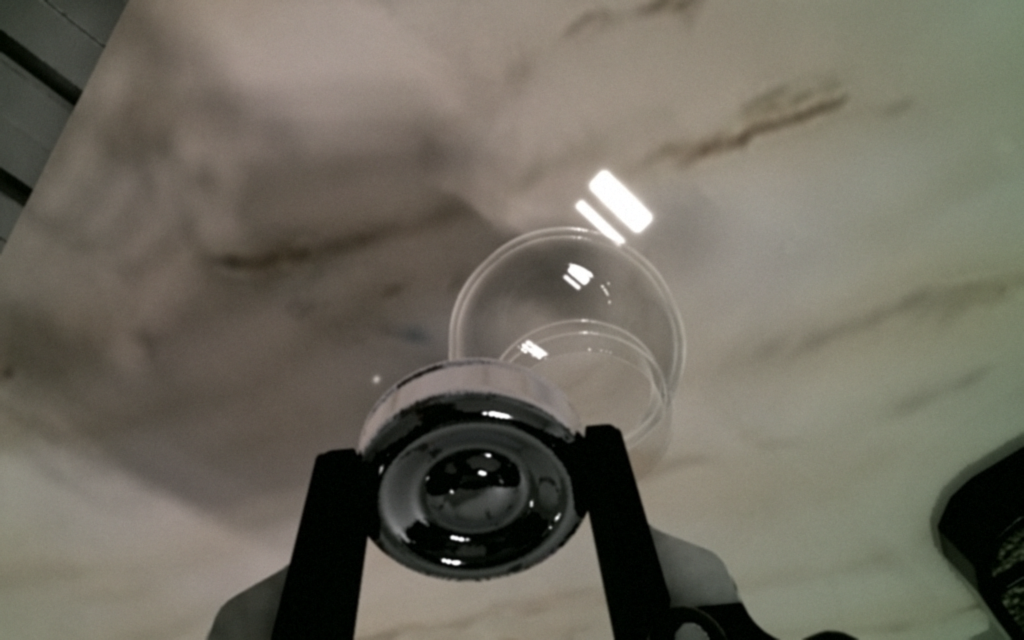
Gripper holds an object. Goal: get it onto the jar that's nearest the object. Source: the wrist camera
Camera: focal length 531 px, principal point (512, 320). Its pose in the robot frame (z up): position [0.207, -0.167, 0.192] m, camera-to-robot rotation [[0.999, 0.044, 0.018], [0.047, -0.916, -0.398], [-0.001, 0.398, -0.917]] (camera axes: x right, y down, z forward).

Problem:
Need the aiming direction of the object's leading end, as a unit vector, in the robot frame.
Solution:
[-0.08, 0.01, -1.00]
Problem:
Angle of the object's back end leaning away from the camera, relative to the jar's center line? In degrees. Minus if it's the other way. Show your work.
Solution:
If it were straight, the object would be seen about 38° from end-on
It's seen about 38° from end-on
Its back end leans 38 - 38 = 0°
Answer: 0
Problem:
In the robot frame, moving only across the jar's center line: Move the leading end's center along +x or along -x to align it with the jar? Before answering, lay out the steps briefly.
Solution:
Move right ≈ 26.1 mm, along [1.00, 0.10, 0.00]
Move farther from the camera ≈ 1.2 mm, along [0.10, -1.00, 0.00]
x: 26.1 × 1.0 + 1.2 × 0.1 = 26.2 mm
Answer: +x
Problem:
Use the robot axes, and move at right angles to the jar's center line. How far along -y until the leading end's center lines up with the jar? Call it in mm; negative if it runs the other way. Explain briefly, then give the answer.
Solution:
Move right ≈ 26.1 mm, along [1.00, 0.10, 0.00]
Move farther from the camera ≈ 1.2 mm, along [0.10, -1.00, 0.00]
y: 26.1 × 0.1 + 1.2 × -1.0 = 1.4 mm
Answer: -1.4
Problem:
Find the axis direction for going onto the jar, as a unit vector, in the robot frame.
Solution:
[0.00, 0.00, -1.00]
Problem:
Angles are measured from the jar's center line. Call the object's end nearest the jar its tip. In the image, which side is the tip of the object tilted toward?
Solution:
Left
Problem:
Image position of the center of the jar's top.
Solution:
(581, 430)
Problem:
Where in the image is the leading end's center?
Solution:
(474, 456)
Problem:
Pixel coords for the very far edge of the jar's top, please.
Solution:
(581, 504)
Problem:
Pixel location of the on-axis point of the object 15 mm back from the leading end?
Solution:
(475, 502)
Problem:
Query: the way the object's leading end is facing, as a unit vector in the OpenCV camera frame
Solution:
[-0.08, -0.41, 0.91]
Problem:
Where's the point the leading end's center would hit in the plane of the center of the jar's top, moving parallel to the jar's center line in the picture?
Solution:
(477, 430)
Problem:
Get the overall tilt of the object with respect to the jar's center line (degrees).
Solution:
4°
